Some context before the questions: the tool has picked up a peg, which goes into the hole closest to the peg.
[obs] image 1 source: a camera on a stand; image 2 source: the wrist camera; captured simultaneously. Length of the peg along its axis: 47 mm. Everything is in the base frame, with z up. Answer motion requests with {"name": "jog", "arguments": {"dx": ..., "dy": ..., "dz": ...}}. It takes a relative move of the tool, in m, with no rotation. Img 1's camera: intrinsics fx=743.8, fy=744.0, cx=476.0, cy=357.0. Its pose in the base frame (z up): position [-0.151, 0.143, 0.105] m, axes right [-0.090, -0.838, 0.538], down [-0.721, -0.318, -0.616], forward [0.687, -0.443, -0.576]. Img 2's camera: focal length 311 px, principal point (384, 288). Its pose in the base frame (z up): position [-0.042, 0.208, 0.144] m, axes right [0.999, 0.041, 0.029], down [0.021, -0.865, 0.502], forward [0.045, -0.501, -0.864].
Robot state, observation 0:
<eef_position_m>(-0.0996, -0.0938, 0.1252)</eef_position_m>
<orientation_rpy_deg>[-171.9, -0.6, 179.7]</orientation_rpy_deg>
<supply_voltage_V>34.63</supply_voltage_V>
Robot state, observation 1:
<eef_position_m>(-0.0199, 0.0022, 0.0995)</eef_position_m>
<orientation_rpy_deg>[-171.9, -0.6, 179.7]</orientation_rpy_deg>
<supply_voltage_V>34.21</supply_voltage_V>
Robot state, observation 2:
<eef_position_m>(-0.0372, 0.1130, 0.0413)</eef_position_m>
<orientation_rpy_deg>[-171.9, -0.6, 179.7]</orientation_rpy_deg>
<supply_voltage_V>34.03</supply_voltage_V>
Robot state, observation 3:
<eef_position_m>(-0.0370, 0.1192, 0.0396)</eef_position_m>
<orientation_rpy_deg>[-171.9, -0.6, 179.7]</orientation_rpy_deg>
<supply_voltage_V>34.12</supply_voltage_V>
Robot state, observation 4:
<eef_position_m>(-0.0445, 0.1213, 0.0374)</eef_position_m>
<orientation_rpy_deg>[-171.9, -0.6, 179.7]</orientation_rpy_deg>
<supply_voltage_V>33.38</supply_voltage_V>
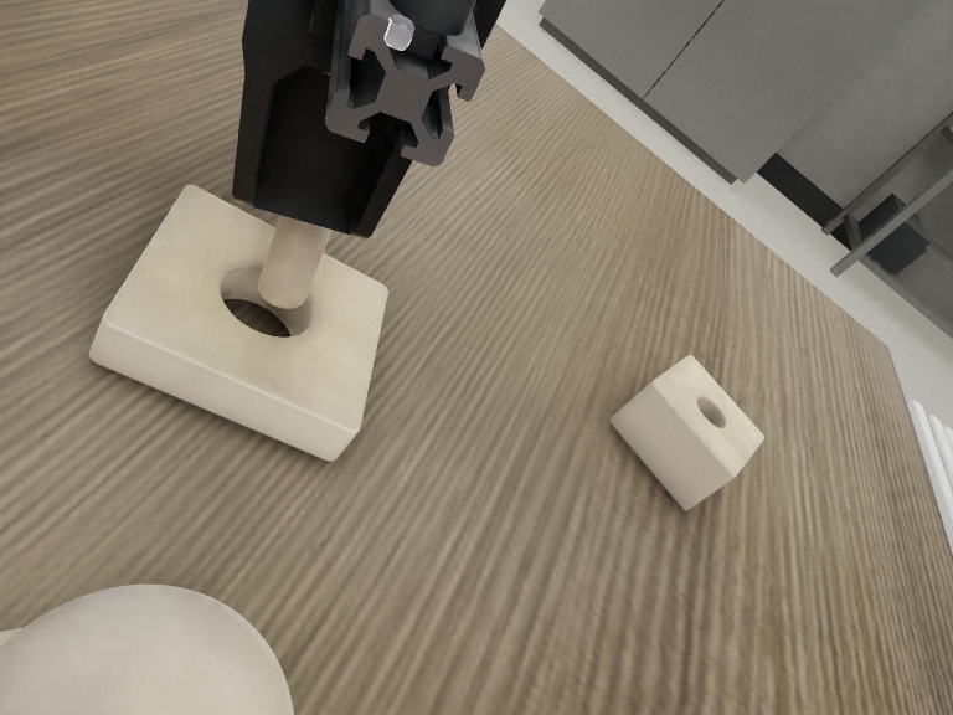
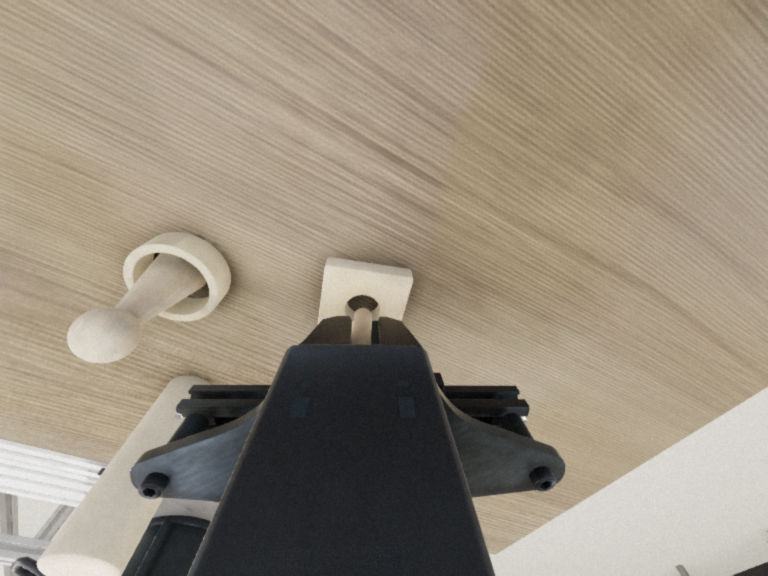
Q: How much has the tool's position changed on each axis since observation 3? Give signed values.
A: (-0.0075, 0.0021, -0.0022)

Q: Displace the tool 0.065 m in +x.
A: {"name": "jog", "arguments": {"dx": 0.0650, "dy": 0.0000, "dz": 0.0000}}
